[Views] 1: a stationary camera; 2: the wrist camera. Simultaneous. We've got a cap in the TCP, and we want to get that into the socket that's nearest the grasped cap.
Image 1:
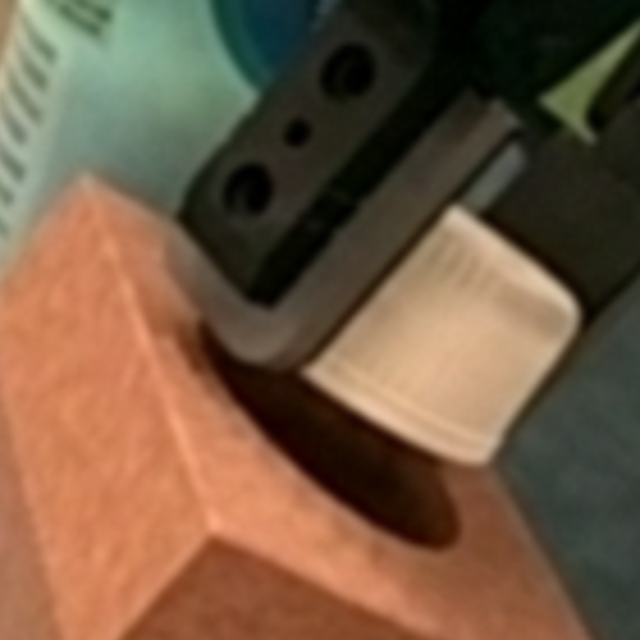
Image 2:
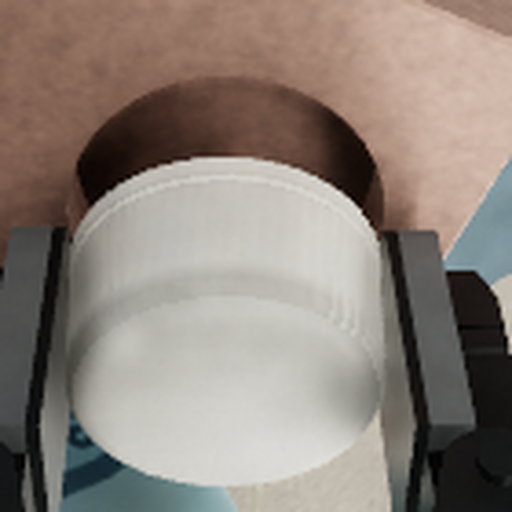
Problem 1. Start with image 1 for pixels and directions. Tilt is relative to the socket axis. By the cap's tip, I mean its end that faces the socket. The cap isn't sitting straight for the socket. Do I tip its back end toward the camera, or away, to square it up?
Toward
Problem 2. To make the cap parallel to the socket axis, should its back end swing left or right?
right
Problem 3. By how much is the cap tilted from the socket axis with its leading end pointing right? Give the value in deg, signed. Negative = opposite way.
8.3
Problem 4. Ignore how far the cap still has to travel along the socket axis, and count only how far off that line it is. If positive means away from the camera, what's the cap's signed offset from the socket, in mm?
+2.4 mm
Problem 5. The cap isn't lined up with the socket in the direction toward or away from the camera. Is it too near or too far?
Too far
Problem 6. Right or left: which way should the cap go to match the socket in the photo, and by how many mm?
Right, 3.7 mm
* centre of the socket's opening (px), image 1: [333, 425]
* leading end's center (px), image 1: [348, 364]
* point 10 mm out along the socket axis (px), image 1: [389, 366]
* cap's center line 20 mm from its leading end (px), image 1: [444, 229]
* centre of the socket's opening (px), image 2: [227, 215]
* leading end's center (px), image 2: [225, 271]
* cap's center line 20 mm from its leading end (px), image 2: [226, 393]
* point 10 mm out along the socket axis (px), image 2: [228, 261]
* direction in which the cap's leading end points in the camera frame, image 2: [-0.05, -0.76, 0.65]
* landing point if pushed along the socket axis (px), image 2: [225, 242]
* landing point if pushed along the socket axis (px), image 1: [314, 400]
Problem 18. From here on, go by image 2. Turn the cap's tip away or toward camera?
away
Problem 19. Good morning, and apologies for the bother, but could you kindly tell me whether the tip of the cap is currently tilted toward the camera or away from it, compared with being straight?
Toward
